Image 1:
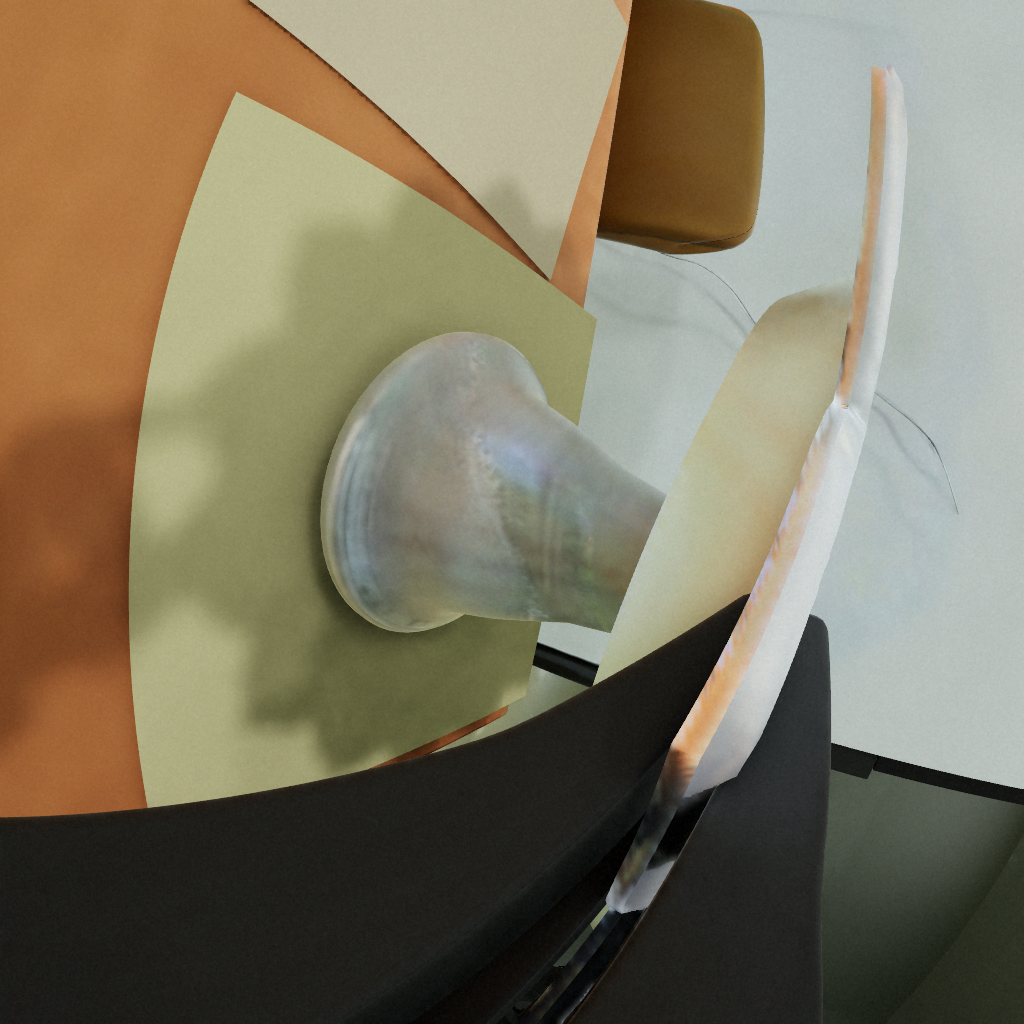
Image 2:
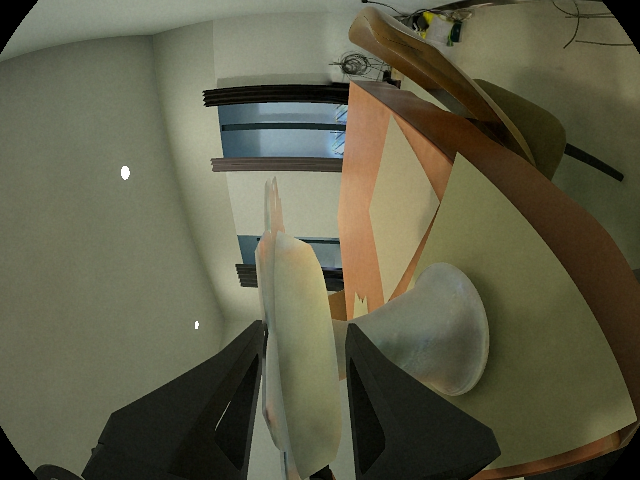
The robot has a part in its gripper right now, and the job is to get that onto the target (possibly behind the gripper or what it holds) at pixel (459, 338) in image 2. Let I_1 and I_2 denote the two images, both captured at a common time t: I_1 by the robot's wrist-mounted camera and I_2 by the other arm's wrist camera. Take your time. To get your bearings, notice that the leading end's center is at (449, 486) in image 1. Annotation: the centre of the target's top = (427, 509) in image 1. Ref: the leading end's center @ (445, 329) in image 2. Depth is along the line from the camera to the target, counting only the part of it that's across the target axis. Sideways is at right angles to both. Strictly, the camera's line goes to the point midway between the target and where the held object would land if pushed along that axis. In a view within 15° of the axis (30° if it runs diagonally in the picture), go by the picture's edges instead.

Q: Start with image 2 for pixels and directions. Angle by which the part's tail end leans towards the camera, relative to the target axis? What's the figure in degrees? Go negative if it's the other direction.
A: 2
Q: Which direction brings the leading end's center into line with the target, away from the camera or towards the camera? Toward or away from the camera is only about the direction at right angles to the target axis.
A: towards
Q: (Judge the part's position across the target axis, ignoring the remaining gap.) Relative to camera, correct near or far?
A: Near
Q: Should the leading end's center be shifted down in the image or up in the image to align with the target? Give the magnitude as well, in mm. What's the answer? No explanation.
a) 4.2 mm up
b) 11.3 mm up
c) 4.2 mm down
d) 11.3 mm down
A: d
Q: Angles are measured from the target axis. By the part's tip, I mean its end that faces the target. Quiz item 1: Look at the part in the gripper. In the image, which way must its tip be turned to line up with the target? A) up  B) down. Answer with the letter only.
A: B
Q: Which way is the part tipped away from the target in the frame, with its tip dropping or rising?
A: rising
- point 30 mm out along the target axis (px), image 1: (476, 523)
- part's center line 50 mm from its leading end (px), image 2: (402, 339)
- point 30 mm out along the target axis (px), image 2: (434, 341)
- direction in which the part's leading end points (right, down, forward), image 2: [0.99, -0.07, 0.11]
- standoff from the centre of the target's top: 12.4 mm
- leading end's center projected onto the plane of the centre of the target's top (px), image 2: (455, 328)
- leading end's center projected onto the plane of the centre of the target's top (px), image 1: (430, 482)
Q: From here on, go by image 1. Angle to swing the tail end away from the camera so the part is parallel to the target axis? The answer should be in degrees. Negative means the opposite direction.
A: 1
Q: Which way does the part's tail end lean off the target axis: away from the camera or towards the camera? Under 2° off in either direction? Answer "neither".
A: neither
